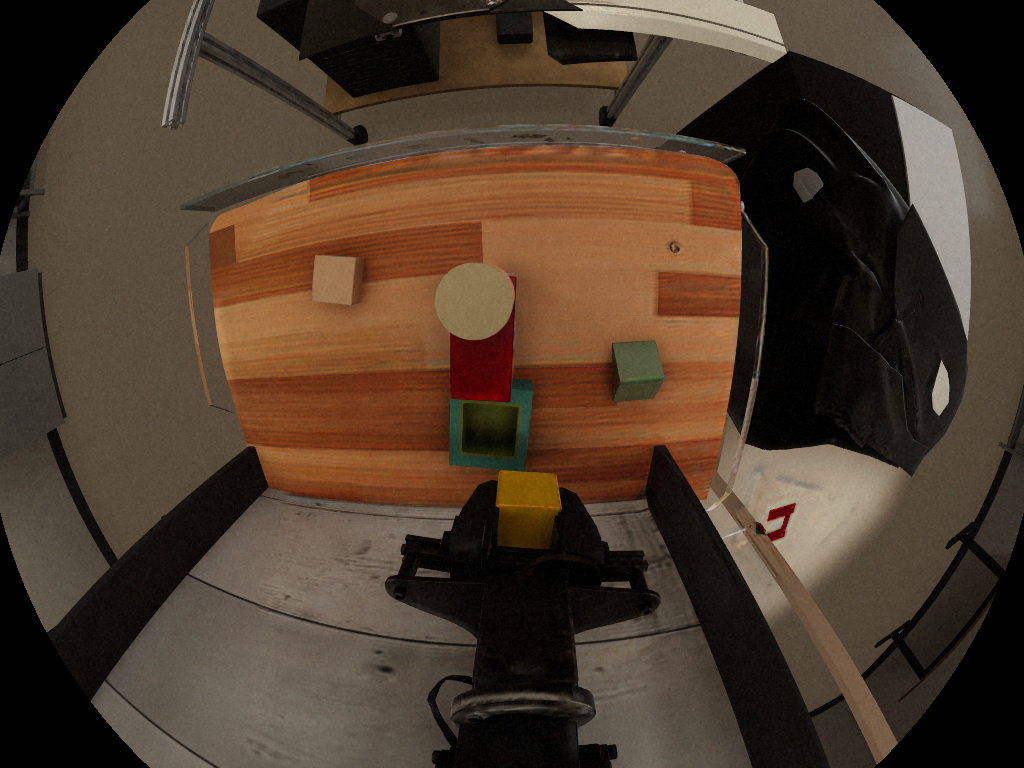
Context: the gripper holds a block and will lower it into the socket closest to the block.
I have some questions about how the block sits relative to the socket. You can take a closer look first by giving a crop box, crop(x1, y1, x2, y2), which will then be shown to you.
crop(420, 380, 630, 590)
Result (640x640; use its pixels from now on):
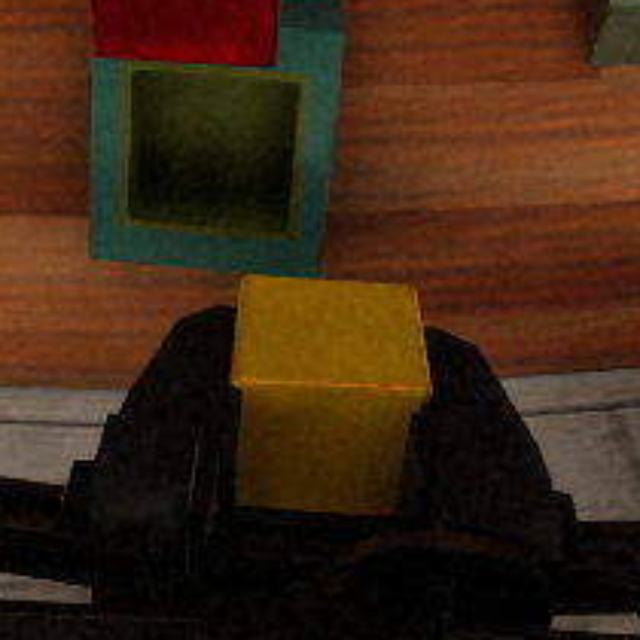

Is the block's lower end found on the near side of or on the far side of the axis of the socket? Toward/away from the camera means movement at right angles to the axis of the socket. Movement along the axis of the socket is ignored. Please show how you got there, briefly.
Leading end at [321, 349], socket at [211, 153]
Gap along the axis ≈ 45.2 mm
Pushed straight in, it lands at [320, 222]
Its miss has a component of 59.6 px to the far side
Scale that way ≈ 4.36 px/mm
Offset = 59.6 / 4.36 = 13.7 mm
Answer: Far side

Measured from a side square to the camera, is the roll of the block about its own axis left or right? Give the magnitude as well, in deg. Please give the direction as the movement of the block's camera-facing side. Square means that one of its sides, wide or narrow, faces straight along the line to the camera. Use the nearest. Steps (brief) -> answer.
Across its leading end, its midline runs from [236, 344] to [406, 353]
Square to the camera, that would run from [236, 351] to [407, 347]
So it's rolled about 6° right
Answer: Right, 6°

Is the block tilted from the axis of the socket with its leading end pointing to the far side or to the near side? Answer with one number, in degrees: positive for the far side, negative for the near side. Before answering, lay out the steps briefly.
Leading end at [321, 349]
20 mm back along its center line: [323, 424]
If it were straight, that would be at [322, 423]
The difference has a component of 1.0 px to the far side
At about 4.9 px/mm, that's 1.0 / 4.9 = 0.2 mm
Its rear end leans asin(0.2 / 20) = 1° that way, so its leading end points to the near side
Answer: -1

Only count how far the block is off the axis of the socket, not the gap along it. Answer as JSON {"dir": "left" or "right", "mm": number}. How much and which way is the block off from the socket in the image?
{"dir": "right", "mm": 23.0}

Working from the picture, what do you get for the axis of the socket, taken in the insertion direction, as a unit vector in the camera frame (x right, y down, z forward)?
[0.02, -0.31, 0.95]

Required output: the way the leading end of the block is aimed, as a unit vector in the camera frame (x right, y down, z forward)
[0.02, -0.32, 0.95]

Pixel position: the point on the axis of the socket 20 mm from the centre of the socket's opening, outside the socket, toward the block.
[202, 200]
